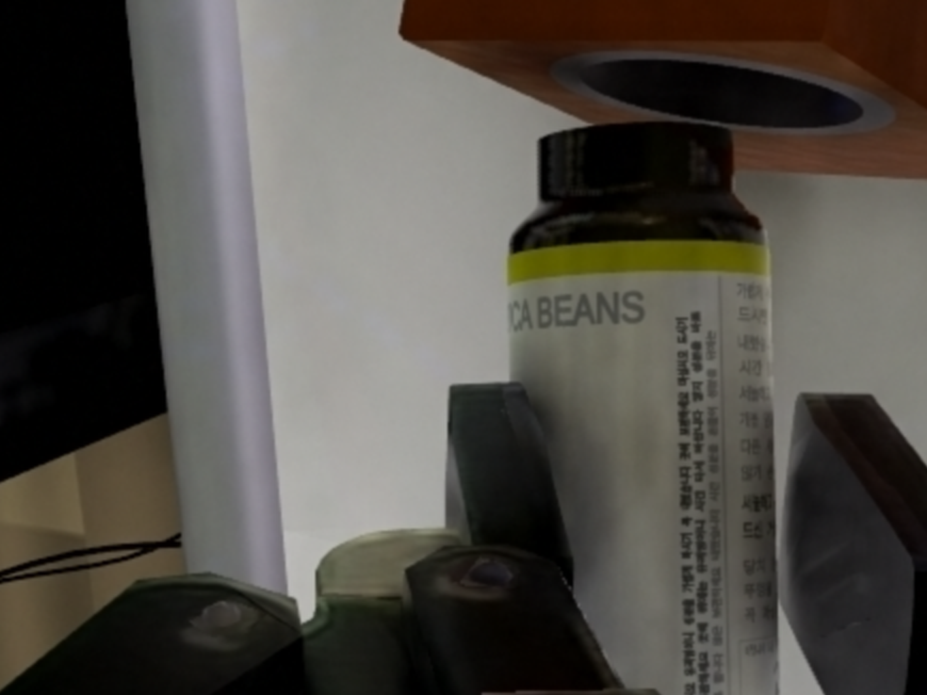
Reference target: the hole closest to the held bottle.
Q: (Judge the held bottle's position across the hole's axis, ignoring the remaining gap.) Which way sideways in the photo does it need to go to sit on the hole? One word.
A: right
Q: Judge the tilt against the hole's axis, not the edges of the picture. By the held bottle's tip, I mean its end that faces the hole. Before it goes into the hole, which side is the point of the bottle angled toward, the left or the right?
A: It's angled toward the left.
